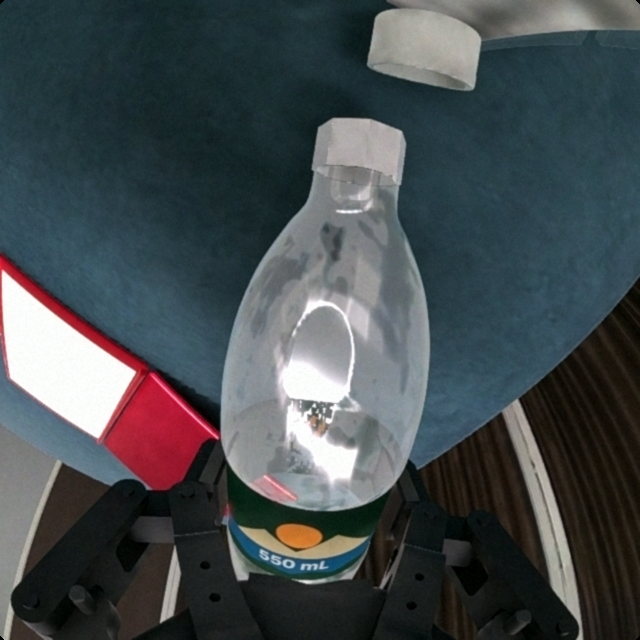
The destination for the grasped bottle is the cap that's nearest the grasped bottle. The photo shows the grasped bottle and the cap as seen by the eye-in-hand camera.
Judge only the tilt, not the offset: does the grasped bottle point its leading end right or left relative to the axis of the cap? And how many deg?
Left, 2°
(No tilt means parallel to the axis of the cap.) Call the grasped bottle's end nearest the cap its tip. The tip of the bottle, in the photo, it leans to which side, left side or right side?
left
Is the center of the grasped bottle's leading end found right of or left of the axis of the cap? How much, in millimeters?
Left, 14 mm
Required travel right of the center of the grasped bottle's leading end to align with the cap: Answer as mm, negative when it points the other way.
14
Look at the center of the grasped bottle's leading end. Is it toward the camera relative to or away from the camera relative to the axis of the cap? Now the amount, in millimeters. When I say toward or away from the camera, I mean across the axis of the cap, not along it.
Toward, 3 mm
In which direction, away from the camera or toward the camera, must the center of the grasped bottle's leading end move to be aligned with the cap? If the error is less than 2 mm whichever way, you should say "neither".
Away
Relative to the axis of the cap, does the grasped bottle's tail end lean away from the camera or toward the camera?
Toward
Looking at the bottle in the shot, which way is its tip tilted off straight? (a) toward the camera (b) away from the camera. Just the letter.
b
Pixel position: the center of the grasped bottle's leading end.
(363, 134)
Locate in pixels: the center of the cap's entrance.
(420, 76)
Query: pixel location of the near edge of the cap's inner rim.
(425, 69)
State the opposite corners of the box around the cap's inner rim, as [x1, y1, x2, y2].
[374, 64, 467, 88]
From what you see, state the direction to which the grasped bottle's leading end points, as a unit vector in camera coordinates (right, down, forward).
[0.14, -0.95, -0.27]
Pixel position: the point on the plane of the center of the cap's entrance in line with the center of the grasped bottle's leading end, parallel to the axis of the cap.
(373, 65)
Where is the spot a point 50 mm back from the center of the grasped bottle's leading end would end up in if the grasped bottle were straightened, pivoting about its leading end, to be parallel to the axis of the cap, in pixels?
(340, 274)
